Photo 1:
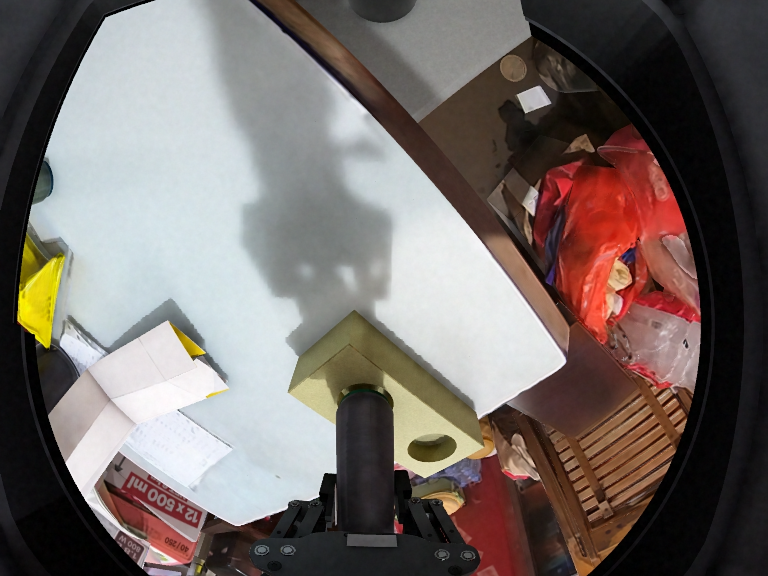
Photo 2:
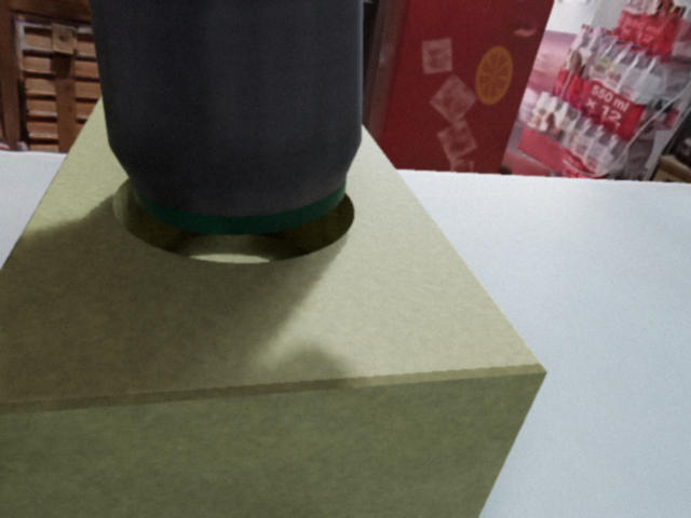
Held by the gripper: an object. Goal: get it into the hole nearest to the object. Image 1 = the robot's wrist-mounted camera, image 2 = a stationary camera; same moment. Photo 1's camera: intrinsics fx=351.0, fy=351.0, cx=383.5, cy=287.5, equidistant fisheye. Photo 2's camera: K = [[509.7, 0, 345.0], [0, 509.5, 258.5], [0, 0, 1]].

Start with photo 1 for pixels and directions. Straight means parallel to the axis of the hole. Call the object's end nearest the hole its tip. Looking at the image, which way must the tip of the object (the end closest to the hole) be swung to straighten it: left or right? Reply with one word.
right
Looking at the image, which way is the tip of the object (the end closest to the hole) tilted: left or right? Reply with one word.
left
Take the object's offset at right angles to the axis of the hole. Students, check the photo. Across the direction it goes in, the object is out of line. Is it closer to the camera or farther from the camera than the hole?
Farther
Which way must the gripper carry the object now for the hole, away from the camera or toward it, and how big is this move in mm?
Toward the camera, 0.7 mm.
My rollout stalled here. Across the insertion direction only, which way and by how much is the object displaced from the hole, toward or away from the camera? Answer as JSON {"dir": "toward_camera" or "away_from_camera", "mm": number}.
{"dir": "away_from_camera", "mm": 0.7}
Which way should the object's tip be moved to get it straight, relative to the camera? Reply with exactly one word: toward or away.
toward
